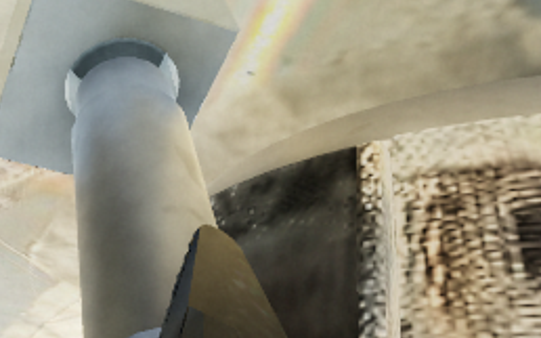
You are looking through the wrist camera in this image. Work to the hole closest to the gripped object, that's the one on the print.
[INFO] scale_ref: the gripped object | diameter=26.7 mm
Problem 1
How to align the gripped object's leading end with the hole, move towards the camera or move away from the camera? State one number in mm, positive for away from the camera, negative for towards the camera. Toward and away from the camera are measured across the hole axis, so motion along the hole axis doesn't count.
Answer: -2
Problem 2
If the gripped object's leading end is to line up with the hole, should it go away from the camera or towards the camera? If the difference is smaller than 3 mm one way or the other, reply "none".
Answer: none
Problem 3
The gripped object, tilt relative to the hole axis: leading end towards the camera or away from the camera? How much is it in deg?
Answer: 1° towards
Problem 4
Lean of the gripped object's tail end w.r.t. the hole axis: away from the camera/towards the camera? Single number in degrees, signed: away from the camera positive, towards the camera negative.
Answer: 1
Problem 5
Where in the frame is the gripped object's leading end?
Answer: (123, 98)
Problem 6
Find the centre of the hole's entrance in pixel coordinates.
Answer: (122, 88)
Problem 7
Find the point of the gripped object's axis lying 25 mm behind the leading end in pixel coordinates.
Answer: (134, 162)
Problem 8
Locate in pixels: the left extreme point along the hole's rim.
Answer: (65, 97)
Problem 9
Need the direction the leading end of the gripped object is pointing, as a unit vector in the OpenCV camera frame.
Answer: [-0.07, -0.56, 0.82]
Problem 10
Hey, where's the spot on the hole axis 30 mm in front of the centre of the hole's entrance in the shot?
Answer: (134, 164)
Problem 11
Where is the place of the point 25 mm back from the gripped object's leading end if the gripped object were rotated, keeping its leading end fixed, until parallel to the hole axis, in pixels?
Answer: (133, 160)
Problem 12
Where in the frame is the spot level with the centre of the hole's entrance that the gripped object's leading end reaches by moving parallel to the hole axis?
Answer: (123, 95)
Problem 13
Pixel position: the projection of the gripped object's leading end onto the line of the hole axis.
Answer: (122, 91)
